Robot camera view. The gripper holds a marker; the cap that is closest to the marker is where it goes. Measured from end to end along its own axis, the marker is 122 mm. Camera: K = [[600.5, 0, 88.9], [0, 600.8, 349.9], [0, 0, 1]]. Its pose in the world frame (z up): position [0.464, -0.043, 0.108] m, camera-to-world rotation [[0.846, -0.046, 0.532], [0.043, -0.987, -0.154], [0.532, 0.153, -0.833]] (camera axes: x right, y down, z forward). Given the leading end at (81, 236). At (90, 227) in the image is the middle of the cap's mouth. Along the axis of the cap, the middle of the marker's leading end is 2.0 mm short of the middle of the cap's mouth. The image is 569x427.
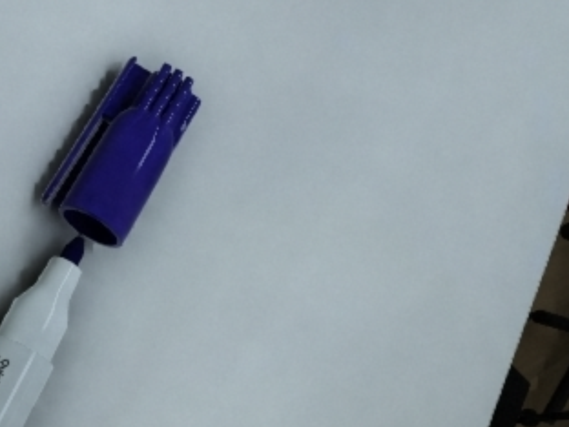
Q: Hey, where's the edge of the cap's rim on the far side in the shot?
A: (85, 236)
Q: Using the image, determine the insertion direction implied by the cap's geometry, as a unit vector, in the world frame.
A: [0.53, 0.85, 0.00]
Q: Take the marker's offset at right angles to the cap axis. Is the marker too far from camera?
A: Yes
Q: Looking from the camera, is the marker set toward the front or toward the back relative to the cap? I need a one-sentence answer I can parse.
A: It is set toward the back.
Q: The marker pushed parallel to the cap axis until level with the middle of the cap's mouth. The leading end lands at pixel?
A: (86, 229)
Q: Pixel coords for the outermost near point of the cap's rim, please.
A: (95, 218)
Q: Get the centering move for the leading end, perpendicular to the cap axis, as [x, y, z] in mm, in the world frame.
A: [-0.3, 0.2, 2.2]
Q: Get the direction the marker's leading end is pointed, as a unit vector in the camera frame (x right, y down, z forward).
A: [0.44, -0.87, 0.22]
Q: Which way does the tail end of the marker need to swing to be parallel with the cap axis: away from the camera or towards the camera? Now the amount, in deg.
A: Away, 5°
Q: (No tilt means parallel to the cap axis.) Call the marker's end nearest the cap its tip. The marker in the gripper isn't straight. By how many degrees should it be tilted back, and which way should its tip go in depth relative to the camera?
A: 5°, tip toward the camera
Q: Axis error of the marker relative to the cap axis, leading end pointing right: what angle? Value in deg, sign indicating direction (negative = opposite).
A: -2
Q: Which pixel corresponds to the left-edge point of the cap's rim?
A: (63, 211)
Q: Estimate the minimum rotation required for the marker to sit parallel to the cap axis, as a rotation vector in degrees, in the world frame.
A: [4, -3, 0]
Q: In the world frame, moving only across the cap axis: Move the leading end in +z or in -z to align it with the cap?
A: +z
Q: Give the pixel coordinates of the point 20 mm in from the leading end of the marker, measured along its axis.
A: (39, 315)
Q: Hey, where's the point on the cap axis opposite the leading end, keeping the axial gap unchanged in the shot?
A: (85, 235)
